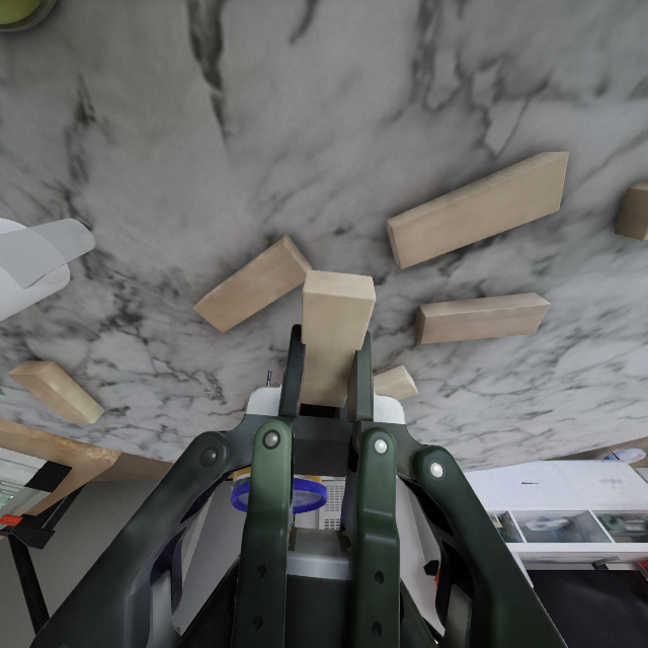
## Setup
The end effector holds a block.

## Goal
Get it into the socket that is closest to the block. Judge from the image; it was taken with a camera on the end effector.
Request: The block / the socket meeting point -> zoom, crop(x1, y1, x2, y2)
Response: crop(210, 200, 470, 460)
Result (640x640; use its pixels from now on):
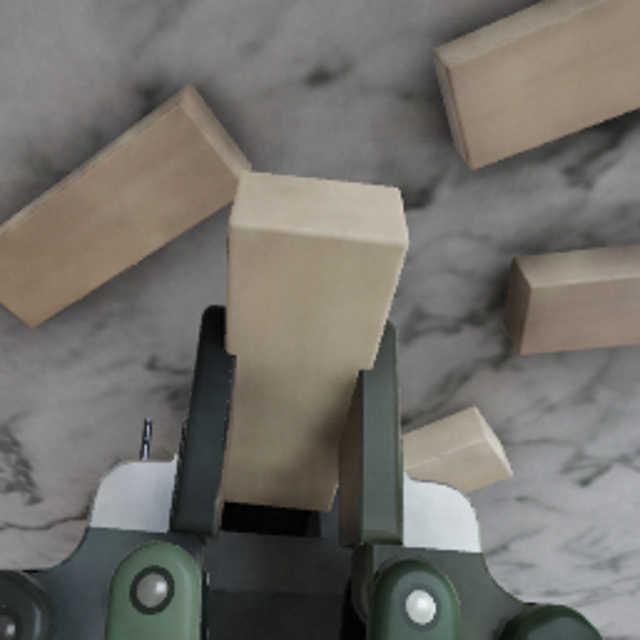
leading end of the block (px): (278, 478)
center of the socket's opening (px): (266, 504)
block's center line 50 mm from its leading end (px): (301, 328)
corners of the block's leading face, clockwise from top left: (230, 446), (330, 457), (330, 513), (221, 502)
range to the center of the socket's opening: 14.0 cm
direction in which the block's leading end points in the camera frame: [-0.08, 0.74, 0.67]
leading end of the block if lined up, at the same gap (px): (269, 487)
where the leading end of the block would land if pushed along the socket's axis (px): (275, 495)
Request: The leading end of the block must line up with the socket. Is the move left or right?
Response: left
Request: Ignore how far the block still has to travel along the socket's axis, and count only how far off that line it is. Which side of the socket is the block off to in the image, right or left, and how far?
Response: Right, 1.8 mm
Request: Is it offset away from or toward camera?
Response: Away
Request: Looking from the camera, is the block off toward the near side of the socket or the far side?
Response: Far side
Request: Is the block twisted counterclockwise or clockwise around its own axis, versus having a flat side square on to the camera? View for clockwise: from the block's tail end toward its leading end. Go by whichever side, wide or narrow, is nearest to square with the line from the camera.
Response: counterclockwise
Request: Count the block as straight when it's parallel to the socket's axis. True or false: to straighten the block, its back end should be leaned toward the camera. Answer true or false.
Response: false
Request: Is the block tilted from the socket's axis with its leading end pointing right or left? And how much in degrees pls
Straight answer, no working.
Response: right, 0.6 degrees
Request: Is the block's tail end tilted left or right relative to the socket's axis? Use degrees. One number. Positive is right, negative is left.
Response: -0.6
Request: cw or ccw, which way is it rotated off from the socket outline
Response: cw
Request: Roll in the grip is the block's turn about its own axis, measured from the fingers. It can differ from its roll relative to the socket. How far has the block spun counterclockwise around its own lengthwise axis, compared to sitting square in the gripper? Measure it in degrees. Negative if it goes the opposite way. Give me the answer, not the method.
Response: -1.7
